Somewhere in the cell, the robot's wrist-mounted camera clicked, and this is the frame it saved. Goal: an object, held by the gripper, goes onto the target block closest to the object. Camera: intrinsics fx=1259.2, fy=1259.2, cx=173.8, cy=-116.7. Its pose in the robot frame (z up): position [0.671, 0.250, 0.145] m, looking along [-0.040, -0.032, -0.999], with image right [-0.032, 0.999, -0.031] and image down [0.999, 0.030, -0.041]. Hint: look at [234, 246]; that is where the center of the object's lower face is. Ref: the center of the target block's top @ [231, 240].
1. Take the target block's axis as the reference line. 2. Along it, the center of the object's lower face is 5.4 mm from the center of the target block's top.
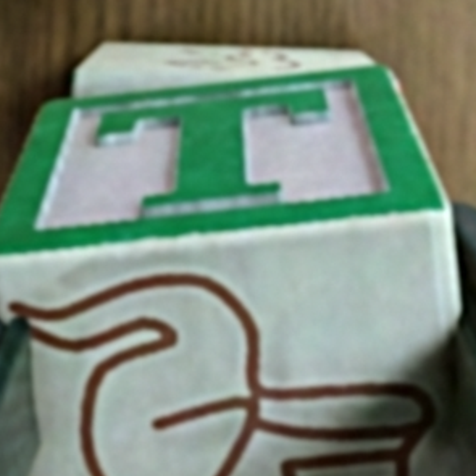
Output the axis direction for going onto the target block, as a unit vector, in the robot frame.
[0.00, 0.00, -1.00]
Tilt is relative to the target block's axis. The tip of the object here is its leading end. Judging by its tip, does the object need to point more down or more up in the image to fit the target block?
down
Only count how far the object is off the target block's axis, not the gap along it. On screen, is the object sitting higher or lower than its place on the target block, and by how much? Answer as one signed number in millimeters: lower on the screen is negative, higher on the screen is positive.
+0.8 mm
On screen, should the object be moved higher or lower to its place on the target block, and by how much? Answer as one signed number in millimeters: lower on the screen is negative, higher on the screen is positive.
-0.8 mm
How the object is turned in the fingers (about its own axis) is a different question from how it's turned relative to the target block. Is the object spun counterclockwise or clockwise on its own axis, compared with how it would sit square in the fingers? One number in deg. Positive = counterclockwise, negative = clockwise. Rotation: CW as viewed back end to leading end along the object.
6
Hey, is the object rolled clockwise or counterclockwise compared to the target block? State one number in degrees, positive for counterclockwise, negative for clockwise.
9
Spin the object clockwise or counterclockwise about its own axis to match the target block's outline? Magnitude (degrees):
Clockwise, 9 degrees
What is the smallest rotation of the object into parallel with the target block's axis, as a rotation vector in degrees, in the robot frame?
[0, -11, 0]
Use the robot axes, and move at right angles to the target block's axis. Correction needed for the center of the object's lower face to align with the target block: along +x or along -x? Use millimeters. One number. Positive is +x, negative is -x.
0.8
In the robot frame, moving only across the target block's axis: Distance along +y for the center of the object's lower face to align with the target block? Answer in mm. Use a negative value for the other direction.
-0.1
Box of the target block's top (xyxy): [58, 69, 404, 415]
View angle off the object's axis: 25 degrees
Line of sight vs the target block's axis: 13 degrees
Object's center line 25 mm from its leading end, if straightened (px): [240, 339]
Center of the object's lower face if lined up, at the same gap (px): [232, 255]
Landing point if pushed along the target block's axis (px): [233, 231]
